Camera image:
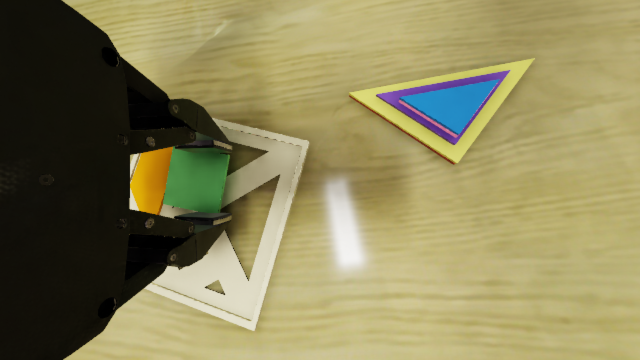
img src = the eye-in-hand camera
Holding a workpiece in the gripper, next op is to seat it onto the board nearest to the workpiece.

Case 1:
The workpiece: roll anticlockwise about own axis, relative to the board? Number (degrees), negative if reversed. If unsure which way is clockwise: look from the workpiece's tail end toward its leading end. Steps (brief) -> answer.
Across its leading end, its midline runs from [191, 209] to [202, 150]
Matched to the board, that would run from [189, 208] to [204, 150]
So it's rolled about 5° anticlockwise
Final answer: 5
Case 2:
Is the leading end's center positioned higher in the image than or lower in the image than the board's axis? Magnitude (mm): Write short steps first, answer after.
Leading end at [197, 179], board at [199, 206]
Gap along the axis ≈ 5.5 mm
Pushed straight on, it lands at [202, 180]
Its miss has a component of 25.7 px toward the top of the picture
Scale that way ≈ 1.37 px/mm
Offset = 25.7 / 1.37 = 18.8 mm
Final answer: higher, 18.8 mm
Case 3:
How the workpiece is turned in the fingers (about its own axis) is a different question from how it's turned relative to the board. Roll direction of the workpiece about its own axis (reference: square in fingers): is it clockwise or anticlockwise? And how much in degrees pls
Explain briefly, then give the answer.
Across its leading end, its midline runs from [191, 209] to [202, 150]
Square in the fingers, that would run from [196, 209] to [197, 150]
So it's rolled about 10° clockwise
Final answer: clockwise, 10°
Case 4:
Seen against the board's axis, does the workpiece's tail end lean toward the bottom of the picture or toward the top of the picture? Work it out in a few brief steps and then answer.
Leading end at [197, 179]
10 mm back along its center line: [187, 179]
If it were straight, that would be at [187, 178]
The difference has a component of 1.5 px toward the bottom of the picture
At about 1.5 px/mm, that's 1.5 / 1.5 = 1.0 mm
Its tail end leans asin(1.0 / 10) = 6° that way, so its leading end points toward the top of the picture
Final answer: down
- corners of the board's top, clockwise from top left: [155, 110], [303, 146], [252, 320], [101, 263]
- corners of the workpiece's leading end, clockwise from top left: [175, 145], [230, 155], [219, 215], [165, 203]
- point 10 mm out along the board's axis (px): [190, 206]
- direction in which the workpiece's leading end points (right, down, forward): [0.12, 0.02, 0.99]
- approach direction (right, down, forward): [0.12, 0.12, 0.99]
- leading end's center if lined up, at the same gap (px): [194, 206]
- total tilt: 6°
